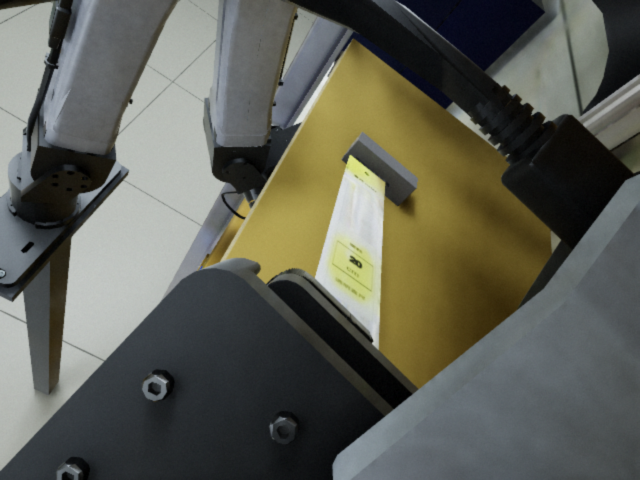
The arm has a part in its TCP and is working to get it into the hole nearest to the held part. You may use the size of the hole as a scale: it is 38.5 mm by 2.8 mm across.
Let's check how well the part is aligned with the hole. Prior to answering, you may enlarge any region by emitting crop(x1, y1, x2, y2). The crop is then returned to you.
crop(270, 120, 400, 250)
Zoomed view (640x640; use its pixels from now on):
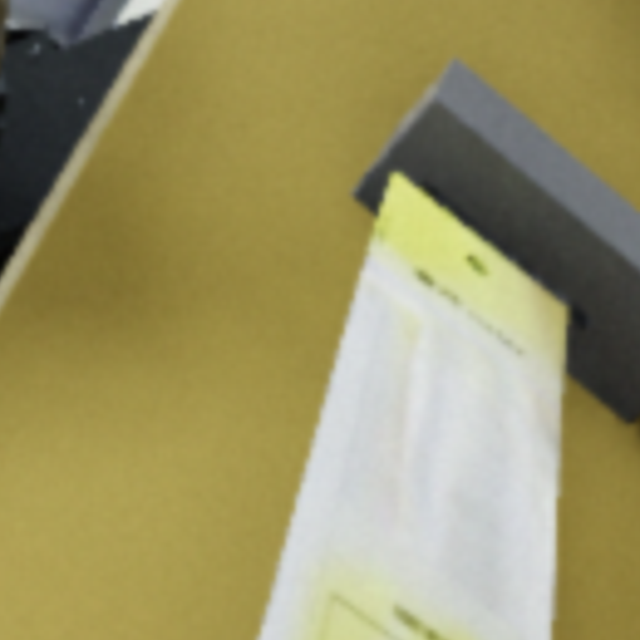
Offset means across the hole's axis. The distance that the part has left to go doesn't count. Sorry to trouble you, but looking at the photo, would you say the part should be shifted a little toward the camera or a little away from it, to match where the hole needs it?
away
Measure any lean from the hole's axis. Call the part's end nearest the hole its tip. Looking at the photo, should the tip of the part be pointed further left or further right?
It should be pointed further right.
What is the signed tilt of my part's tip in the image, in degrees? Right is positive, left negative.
-4.9°
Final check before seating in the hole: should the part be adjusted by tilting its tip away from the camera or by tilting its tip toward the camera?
It should be adjusted by tilting its tip 2.5° toward the camera.
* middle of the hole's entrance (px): [505, 255]
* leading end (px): [480, 242]
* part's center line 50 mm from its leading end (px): [463, 359]
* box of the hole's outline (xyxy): [414, 179, 594, 331]
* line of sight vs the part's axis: 19.8°
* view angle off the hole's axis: 21.9°
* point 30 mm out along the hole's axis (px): [480, 322]
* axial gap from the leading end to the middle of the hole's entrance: 13.0 mm
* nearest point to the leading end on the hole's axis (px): [494, 283]
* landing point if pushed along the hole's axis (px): [491, 216]
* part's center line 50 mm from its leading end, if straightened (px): [431, 362]
